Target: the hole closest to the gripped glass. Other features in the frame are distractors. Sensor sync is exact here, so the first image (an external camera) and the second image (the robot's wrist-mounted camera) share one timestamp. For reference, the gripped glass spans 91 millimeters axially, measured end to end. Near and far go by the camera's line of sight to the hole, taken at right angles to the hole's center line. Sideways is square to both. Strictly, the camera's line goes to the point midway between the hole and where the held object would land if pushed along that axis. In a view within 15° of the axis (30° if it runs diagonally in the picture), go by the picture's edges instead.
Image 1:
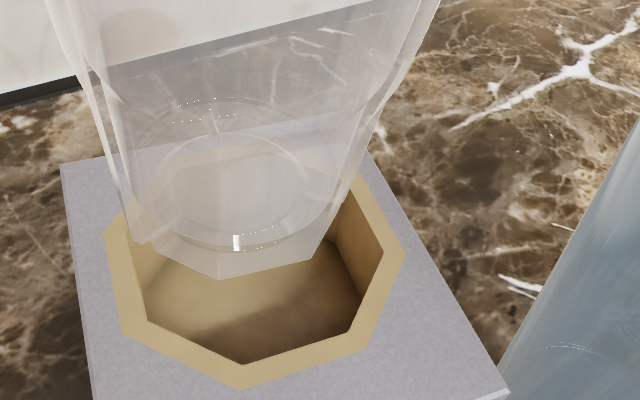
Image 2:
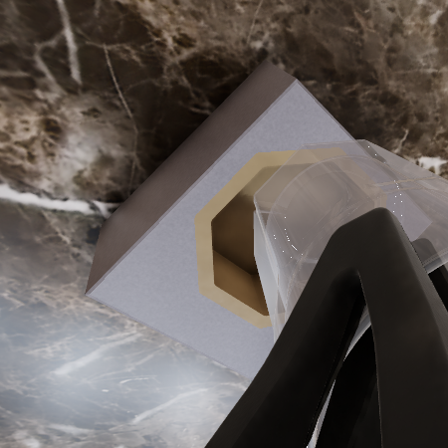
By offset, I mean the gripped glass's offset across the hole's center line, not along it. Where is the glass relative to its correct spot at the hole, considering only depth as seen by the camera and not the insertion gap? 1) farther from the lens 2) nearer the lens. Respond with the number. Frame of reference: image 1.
1

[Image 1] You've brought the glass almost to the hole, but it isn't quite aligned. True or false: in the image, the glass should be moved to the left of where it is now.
False

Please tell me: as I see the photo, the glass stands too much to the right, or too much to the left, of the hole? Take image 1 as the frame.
Too much to the left

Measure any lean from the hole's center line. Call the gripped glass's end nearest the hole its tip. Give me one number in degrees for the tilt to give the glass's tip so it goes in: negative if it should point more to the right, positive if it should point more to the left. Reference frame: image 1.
-3°
